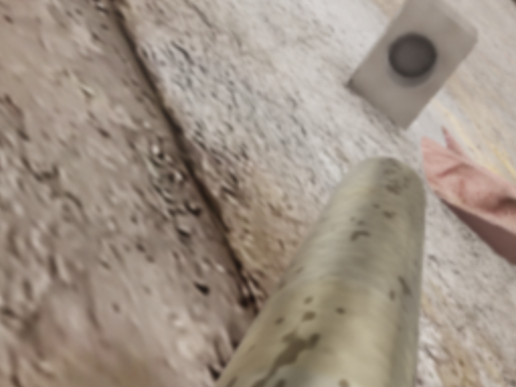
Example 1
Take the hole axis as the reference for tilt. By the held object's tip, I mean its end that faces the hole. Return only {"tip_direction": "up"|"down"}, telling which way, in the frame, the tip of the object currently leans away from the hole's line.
{"tip_direction": "down"}
